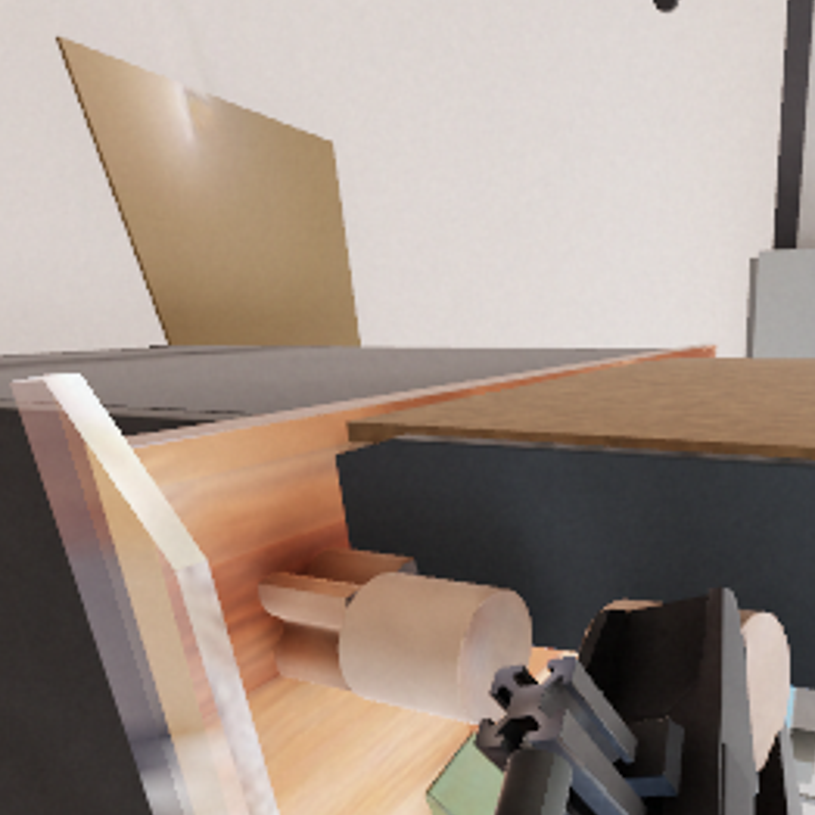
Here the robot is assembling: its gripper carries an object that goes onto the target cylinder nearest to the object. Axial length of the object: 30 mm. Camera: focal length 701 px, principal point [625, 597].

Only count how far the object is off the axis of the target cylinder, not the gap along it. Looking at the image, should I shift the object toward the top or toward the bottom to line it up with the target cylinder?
Shift it toward the bottom of the image.

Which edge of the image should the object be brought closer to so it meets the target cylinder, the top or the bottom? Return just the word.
bottom

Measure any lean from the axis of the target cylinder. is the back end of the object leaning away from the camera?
no
